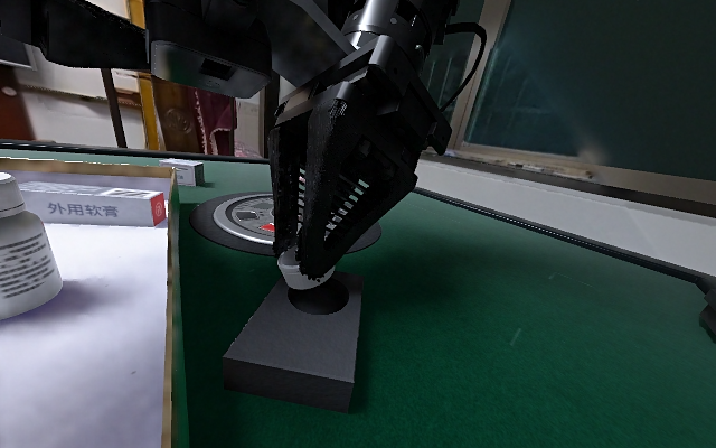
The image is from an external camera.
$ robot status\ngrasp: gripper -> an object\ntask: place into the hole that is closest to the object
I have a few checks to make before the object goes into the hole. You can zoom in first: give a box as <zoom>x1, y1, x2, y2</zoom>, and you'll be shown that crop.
<zoom>230, 220, 380, 370</zoom>
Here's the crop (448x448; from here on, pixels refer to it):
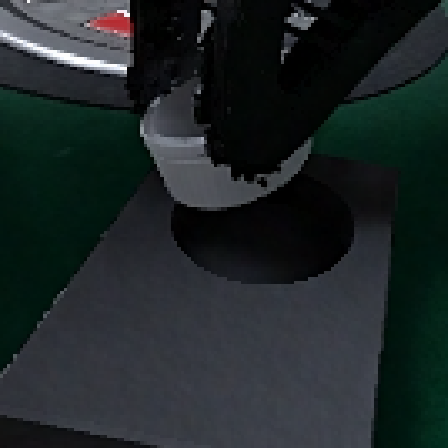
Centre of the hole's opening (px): [265, 218]
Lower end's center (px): [242, 161]
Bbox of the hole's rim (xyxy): [170, 166, 355, 285]
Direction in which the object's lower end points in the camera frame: [0.21, 0.90, 0.39]
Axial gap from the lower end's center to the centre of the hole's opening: 7.5 mm
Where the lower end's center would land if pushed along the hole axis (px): [238, 192]
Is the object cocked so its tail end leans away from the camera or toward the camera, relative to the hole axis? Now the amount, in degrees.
1° toward
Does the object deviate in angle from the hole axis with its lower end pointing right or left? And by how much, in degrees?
22° right
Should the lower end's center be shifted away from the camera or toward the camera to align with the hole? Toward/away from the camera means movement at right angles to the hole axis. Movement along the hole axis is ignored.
Toward
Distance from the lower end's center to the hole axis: 9.9 mm
